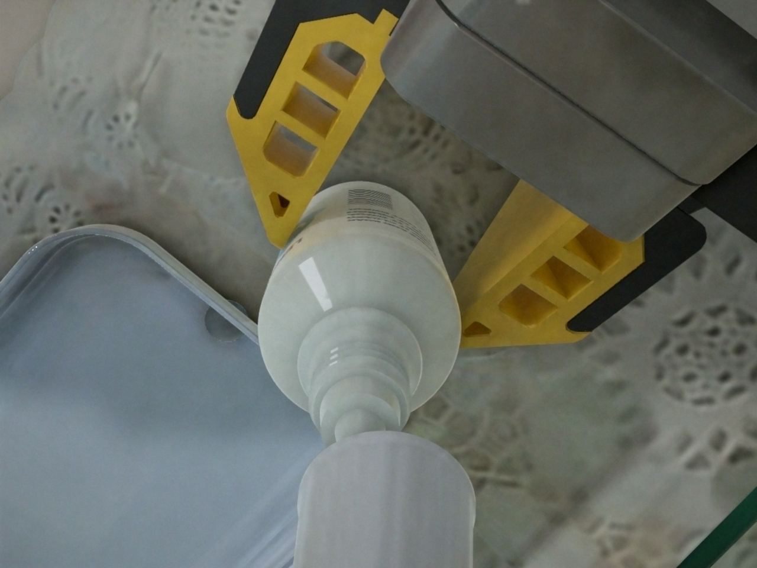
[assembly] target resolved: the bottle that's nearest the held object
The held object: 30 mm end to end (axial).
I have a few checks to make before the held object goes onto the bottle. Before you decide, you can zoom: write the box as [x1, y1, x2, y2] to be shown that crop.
[270, 298, 540, 568]
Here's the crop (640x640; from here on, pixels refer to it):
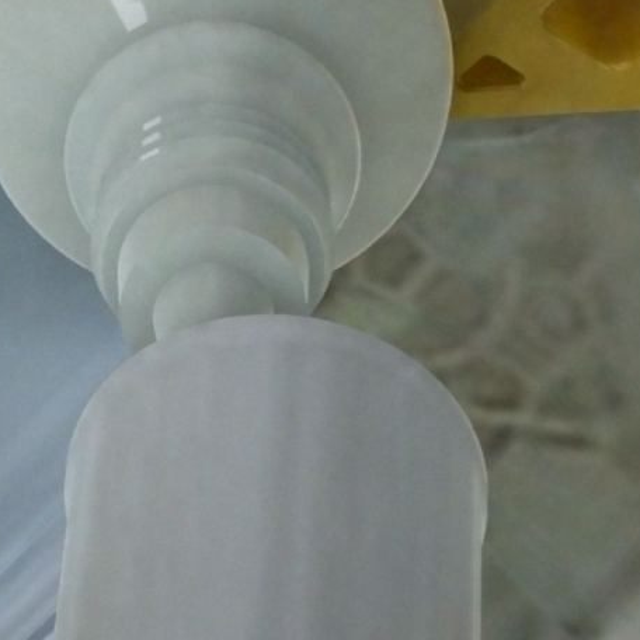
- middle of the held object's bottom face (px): [276, 485]
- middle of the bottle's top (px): [213, 359]
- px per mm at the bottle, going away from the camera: 13.8
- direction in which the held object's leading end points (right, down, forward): [0.05, -0.39, 0.92]
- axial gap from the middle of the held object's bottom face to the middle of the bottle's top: 11.4 mm
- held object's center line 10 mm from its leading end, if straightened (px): [280, 590]
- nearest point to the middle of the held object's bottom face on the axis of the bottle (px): [211, 456]

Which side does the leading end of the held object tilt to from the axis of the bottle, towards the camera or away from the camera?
towards

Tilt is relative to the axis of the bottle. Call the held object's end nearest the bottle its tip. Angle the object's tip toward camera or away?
away

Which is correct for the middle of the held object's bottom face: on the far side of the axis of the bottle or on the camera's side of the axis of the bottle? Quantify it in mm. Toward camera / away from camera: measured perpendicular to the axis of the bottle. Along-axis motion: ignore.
2.0 mm to the far side

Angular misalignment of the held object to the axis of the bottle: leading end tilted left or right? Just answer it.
right
